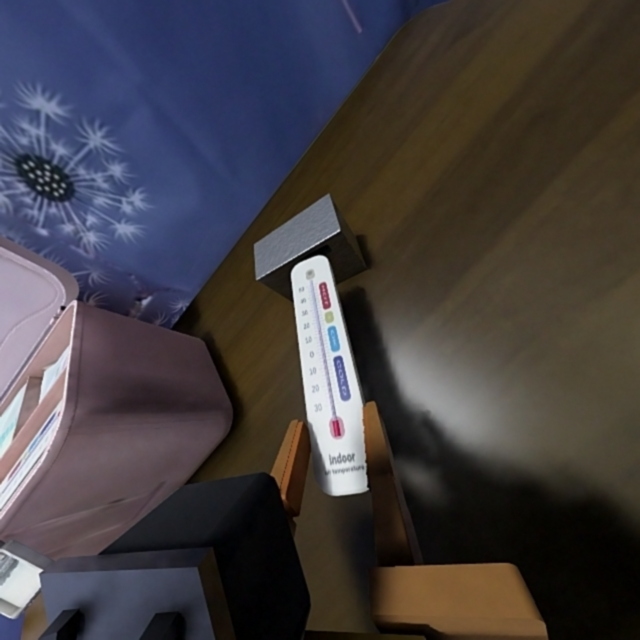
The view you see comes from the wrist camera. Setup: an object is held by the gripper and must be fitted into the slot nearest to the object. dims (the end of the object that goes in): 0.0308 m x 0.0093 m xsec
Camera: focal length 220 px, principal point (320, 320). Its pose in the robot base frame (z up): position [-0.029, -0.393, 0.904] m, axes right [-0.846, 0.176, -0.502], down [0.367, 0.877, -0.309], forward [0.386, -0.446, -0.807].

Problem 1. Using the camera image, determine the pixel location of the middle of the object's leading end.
(309, 262)

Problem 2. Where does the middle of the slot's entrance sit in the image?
(313, 256)

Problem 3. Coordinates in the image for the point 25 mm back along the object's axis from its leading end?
(314, 287)

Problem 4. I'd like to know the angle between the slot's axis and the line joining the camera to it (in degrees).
47

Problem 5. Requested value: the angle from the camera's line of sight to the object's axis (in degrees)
45

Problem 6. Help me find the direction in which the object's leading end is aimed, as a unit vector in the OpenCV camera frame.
[-0.15, -0.85, 0.51]

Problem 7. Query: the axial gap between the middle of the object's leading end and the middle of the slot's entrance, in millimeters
11

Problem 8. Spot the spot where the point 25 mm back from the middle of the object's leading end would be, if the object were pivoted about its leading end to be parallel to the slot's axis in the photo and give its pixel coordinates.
(314, 288)

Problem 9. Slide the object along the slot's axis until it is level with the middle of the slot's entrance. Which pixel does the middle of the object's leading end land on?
(307, 251)

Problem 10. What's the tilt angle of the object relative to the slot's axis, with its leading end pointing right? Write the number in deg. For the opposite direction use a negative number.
1

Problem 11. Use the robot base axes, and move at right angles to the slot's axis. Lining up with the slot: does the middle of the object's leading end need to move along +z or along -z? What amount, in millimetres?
8 mm -z

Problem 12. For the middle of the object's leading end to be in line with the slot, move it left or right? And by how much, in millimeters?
4 mm right

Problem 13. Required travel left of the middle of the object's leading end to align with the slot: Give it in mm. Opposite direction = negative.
-4

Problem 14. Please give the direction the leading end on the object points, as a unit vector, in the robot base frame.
[0.01, -1.00, -0.07]

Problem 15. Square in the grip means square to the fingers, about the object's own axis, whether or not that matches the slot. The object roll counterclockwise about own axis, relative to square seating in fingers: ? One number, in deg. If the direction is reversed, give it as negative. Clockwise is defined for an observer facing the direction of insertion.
-2

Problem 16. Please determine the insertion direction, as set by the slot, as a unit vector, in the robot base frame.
[0.00, -1.00, 0.00]

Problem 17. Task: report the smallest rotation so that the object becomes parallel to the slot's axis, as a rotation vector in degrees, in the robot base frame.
[-4, 0, -1]

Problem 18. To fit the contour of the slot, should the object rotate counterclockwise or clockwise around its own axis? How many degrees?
10° counterclockwise

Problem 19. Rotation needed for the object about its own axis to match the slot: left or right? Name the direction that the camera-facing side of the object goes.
left

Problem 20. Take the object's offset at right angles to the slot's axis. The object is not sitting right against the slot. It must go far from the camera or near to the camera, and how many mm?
Far from the camera, by 7 mm.

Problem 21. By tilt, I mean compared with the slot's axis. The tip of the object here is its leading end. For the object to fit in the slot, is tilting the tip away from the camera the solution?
No

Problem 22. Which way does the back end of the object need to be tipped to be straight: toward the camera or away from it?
The back end needs to be tipped away from the camera.
